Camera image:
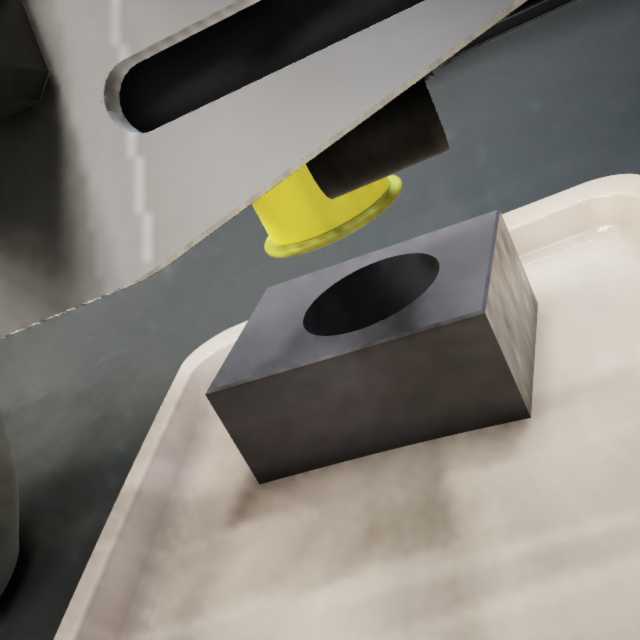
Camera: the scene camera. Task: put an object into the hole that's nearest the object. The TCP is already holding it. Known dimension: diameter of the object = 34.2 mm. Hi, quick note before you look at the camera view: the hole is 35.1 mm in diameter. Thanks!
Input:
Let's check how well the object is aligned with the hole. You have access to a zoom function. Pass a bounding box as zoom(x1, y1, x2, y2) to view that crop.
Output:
zoom(190, 90, 490, 390)
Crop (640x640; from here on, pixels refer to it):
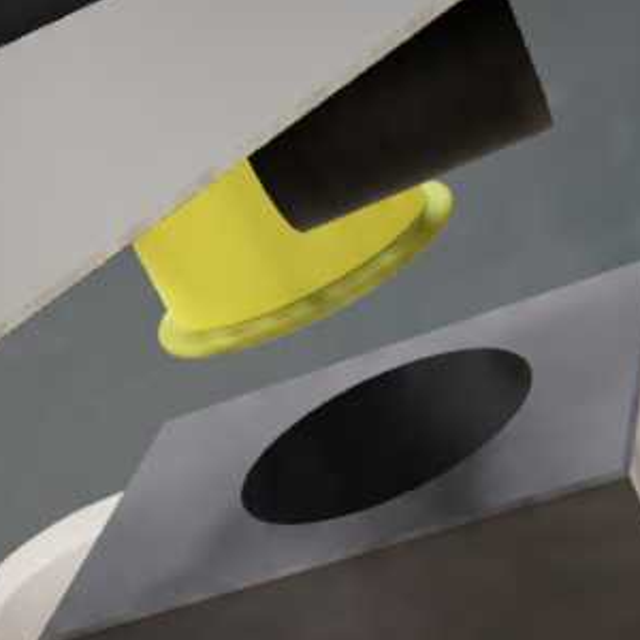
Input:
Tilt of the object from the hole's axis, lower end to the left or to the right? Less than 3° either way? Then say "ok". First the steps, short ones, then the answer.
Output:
Lower end at (307, 273)
10 mm back along its center line: (265, 190)
If it were straight, that would be at (266, 189)
The difference has a component of 1.6 px to the left
At about 9.71 px/mm, that's 1.6 / 9.71 = 0.2 mm
Its tail end leans asin(0.2 / 10) = 1° that way, so its lower end points to the right
Answer: ok
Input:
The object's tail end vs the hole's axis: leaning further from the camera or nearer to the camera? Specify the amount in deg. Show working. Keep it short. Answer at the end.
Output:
Lower end at (307, 273)
10 mm back along its center line: (265, 190)
If it were straight, that would be at (266, 189)
The difference has a component of 0.4 px further from the camera
At about 2.36 px/mm, that's 0.4 / 2.36 = 0.2 mm
Its tail end leans asin(0.2 / 10) = 1° that way, so its lower end points nearer to the camera
Answer: 1° further
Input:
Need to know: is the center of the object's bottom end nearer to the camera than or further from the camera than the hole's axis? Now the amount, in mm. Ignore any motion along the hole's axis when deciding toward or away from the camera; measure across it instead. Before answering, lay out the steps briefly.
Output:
Lower end at (307, 273), hole at (383, 432)
Gap along the axis ≈ 21.1 mm
Pushed straight in, it lands at (389, 440)
Its miss has a component of 9.0 px nearer to the camera
Scale that way ≈ 3.42 px/mm
Offset = 9.0 / 3.42 = 2.6 mm
Answer: 2.6 mm nearer
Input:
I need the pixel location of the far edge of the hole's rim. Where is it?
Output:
(359, 383)
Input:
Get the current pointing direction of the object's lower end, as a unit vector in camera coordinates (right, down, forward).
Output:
[0.45, 0.82, 0.36]
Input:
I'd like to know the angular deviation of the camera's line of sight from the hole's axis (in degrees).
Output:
68
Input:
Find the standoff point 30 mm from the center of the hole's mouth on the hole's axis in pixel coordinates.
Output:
(266, 193)
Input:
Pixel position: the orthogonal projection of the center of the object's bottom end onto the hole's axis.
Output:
(303, 267)
